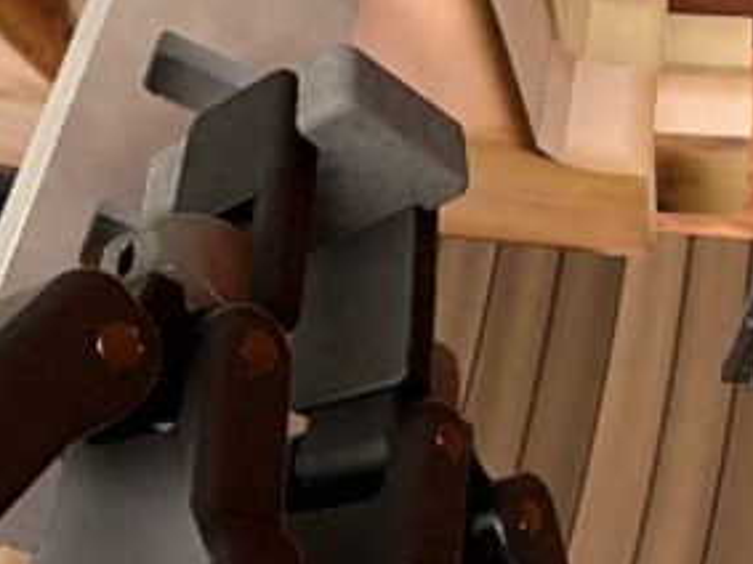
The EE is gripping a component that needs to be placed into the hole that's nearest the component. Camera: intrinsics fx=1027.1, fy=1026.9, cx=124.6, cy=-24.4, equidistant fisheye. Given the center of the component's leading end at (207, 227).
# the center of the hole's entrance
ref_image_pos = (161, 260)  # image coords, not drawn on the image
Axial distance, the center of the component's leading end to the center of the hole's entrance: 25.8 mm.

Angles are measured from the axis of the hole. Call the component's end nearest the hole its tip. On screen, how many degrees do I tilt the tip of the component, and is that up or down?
5°, up
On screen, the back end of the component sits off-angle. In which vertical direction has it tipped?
Up
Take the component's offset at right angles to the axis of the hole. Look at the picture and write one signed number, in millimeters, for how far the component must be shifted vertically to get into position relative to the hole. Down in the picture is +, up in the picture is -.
+2.6 mm
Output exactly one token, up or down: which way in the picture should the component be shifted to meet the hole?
down
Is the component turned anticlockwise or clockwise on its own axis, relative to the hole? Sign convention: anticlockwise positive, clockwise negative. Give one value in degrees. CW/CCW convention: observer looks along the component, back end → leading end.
2
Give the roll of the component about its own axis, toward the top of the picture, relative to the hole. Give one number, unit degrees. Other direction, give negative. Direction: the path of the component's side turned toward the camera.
-2
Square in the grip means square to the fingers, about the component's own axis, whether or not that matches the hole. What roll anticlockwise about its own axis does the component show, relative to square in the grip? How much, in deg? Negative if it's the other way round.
1
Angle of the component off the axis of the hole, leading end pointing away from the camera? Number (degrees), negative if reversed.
-25
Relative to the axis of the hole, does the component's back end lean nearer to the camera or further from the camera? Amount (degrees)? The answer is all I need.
25 degrees further
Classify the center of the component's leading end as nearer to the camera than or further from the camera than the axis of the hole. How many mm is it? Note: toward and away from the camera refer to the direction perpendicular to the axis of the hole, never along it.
0.3 mm nearer
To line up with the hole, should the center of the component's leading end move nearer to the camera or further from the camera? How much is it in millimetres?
0.3 mm further
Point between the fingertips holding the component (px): (314, 142)
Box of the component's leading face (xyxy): [136, 159, 269, 290]
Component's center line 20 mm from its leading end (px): (297, 179)
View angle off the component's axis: 49 degrees
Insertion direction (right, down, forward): [-0.29, 0.37, 0.88]
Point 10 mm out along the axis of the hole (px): (180, 254)
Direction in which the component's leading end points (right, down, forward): [-0.61, 0.50, 0.61]
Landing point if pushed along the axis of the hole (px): (155, 247)
